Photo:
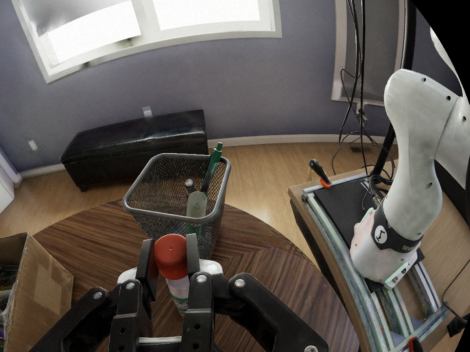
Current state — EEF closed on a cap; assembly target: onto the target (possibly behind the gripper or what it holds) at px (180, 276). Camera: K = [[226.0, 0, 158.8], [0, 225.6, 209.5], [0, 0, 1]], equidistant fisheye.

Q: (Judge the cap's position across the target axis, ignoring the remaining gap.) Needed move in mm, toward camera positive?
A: 2.9 mm

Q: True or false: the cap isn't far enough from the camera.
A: False

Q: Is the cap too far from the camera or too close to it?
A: Too far from the camera, by 2.9 mm.
